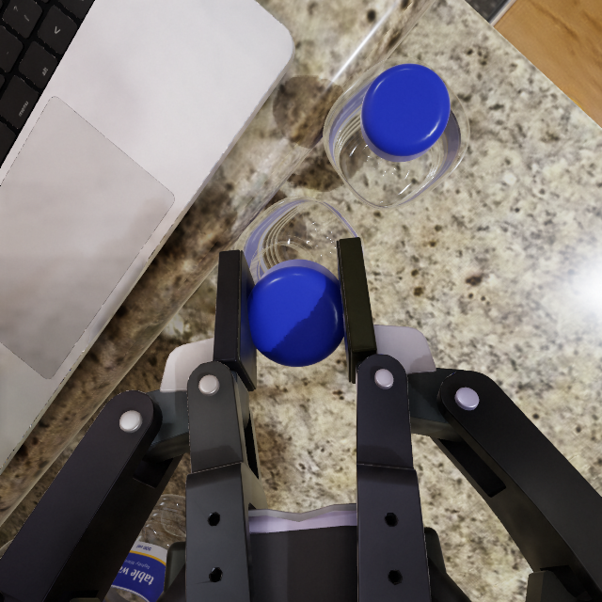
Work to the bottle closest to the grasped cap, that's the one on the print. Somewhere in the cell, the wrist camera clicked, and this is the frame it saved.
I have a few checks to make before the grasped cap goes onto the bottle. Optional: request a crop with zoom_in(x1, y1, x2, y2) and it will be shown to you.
zoom_in(230, 150, 430, 350)
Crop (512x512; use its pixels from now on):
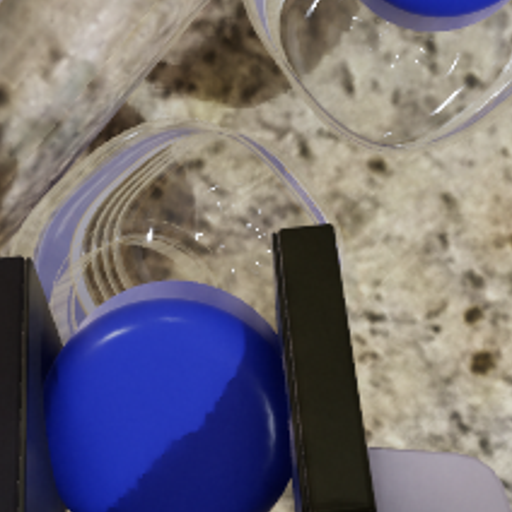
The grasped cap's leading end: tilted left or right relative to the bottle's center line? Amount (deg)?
6° left
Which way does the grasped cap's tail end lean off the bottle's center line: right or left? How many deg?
6° right
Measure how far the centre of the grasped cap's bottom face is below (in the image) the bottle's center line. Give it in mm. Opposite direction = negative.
5
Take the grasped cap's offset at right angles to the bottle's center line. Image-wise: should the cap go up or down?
Up
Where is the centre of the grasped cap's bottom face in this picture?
(175, 400)
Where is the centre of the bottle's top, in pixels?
(125, 325)
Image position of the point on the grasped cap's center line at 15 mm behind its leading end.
(168, 427)
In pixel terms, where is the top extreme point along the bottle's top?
(125, 243)
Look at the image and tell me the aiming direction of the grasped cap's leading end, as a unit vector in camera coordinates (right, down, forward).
[0.05, -0.20, 0.98]
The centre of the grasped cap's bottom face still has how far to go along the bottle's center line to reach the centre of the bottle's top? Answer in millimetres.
Hard to tell from nearly end-on: roughly 27 to 46 mm. A side view would help.
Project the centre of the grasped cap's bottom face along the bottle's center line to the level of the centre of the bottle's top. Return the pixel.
(204, 359)
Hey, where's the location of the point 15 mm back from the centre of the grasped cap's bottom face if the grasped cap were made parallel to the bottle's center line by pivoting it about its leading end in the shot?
(156, 426)
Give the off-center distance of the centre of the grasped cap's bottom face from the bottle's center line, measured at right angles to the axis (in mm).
13
